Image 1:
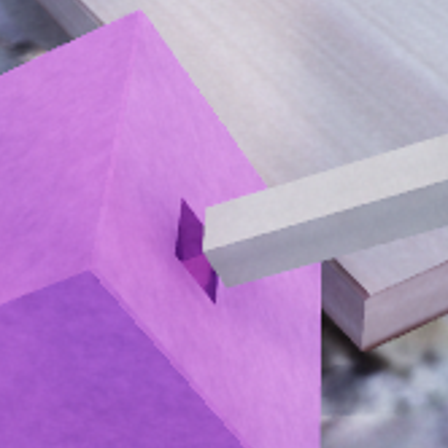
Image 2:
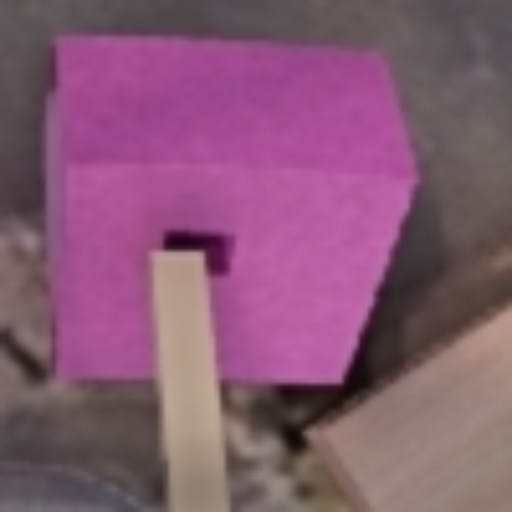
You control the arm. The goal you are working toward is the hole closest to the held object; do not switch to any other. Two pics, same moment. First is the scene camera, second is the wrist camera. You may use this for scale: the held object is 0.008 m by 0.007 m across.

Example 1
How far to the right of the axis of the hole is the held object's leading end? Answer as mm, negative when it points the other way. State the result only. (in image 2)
-3.7
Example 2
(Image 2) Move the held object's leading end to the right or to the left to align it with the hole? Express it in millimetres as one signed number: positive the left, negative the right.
-3.7
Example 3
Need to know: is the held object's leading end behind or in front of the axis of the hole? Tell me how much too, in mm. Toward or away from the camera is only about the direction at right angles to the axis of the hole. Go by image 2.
In front, 3.4 mm
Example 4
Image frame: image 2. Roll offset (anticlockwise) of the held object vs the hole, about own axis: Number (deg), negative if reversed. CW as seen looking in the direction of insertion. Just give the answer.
+1
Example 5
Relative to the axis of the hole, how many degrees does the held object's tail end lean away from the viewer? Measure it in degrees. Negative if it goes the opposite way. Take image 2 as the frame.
+6
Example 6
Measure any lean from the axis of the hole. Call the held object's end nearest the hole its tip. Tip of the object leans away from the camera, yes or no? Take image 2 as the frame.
No
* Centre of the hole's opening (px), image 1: x=198, y=250
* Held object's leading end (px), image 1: x=216, y=248
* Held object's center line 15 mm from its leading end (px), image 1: x=327, y=215
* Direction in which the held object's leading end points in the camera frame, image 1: [-0.91, 0.26, 0.33]
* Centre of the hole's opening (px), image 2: x=197, y=253
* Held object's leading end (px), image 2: x=175, y=263
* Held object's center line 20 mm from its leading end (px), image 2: x=185, y=373
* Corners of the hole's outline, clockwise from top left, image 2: x=165, y=231, x=237, y=234, x=228, y=275, x=159, y=273
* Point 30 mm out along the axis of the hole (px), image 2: x=216, y=407
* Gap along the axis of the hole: 4.5 mm
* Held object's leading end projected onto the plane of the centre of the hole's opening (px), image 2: x=172, y=242
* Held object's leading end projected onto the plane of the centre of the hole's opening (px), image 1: x=185, y=259
